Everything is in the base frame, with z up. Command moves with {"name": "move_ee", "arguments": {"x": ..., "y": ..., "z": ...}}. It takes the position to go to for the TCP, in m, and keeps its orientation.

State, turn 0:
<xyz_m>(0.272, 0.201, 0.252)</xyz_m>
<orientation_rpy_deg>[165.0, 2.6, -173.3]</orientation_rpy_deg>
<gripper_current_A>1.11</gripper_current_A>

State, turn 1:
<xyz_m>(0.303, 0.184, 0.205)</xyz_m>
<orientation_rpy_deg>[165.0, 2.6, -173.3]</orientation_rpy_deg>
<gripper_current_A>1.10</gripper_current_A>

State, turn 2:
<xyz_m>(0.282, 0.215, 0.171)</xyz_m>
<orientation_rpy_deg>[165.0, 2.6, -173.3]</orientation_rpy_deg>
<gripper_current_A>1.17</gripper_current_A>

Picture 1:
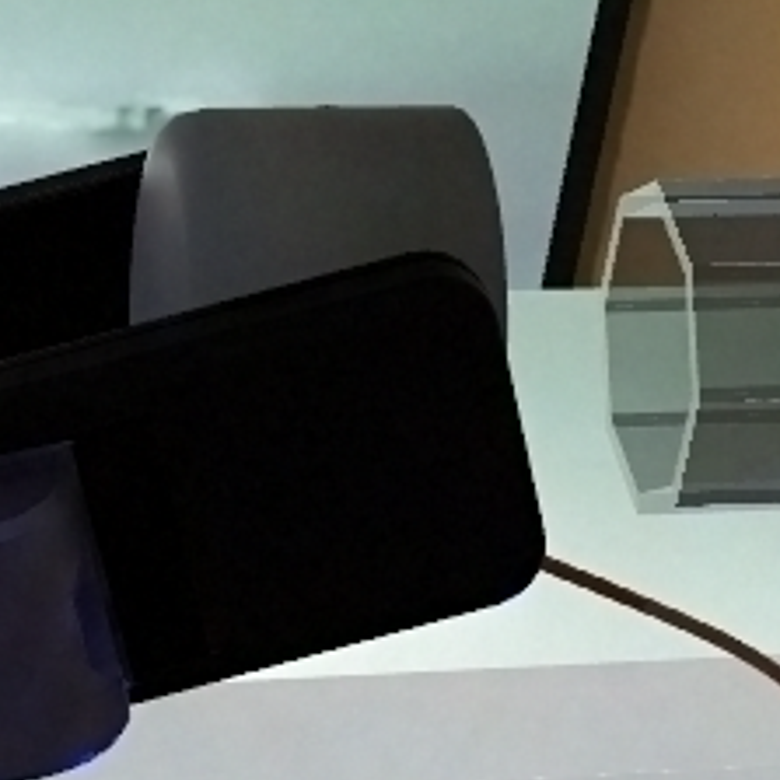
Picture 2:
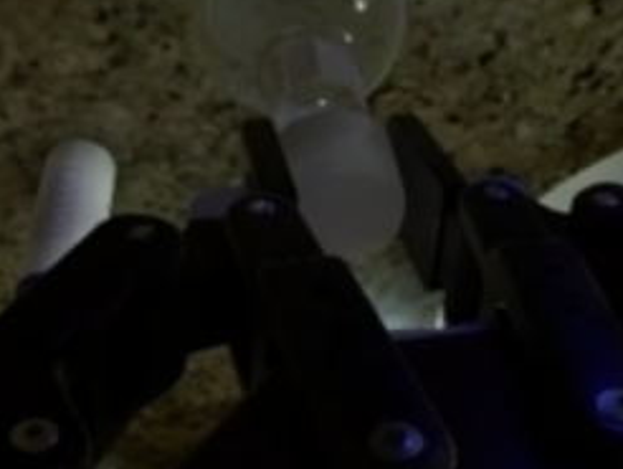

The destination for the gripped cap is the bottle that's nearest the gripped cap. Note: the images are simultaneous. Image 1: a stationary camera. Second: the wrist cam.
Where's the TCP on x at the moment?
0.282 m

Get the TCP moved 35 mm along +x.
{"name": "move_ee", "arguments": {"x": 0.317, "y": 0.215, "z": 0.171}}

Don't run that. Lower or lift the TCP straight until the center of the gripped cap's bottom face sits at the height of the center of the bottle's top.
{"name": "move_ee", "arguments": {"x": 0.282, "y": 0.215, "z": 0.158}}

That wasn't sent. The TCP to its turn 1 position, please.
{"name": "move_ee", "arguments": {"x": 0.303, "y": 0.184, "z": 0.205}}
